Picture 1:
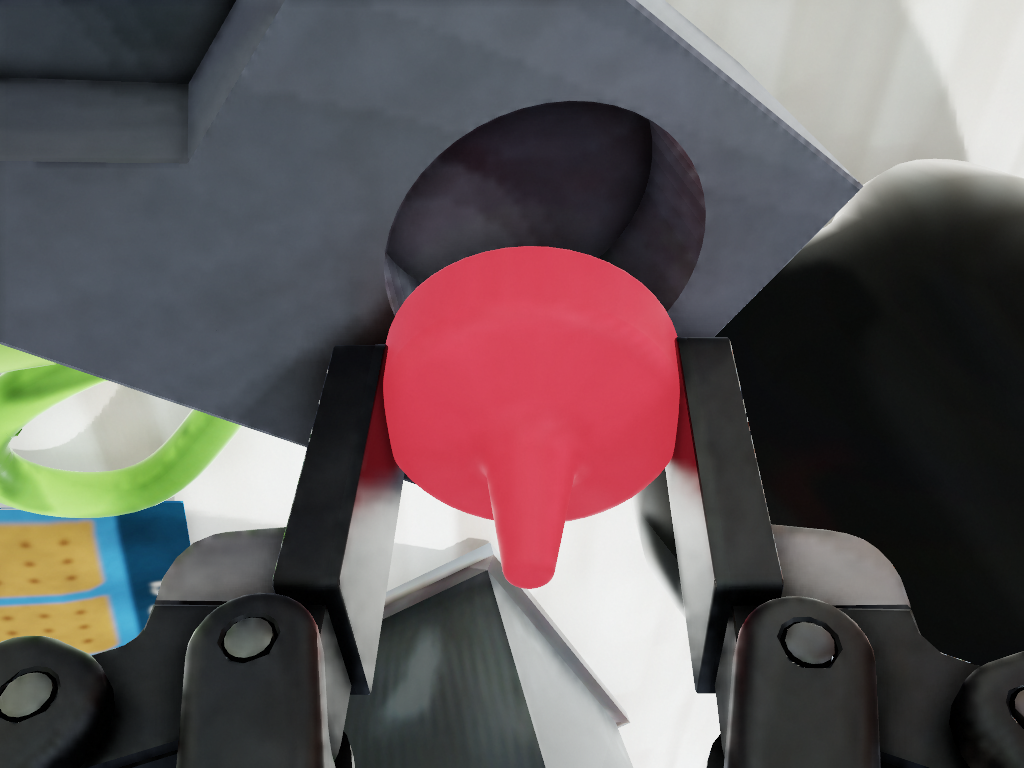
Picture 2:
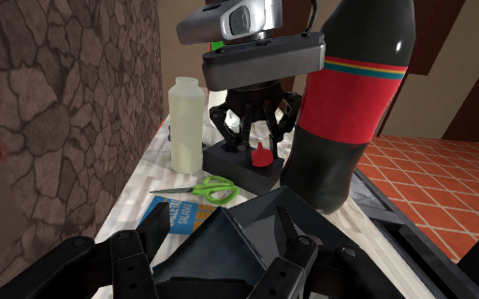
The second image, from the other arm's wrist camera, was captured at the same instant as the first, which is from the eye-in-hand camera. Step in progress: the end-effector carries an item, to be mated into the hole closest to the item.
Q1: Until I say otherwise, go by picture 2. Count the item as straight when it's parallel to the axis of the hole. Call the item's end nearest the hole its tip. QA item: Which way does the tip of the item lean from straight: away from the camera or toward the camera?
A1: The tip leans 5° away from the camera.

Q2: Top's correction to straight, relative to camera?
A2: 5° away from the camera.

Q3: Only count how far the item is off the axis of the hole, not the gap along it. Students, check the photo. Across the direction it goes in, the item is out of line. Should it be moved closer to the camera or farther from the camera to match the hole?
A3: Farther

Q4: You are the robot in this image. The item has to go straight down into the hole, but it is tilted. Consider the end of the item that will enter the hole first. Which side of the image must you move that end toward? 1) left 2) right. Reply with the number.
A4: 1

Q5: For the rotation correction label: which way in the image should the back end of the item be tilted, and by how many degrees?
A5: Right, 14°

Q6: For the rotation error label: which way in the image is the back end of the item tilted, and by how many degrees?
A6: Left, 14°
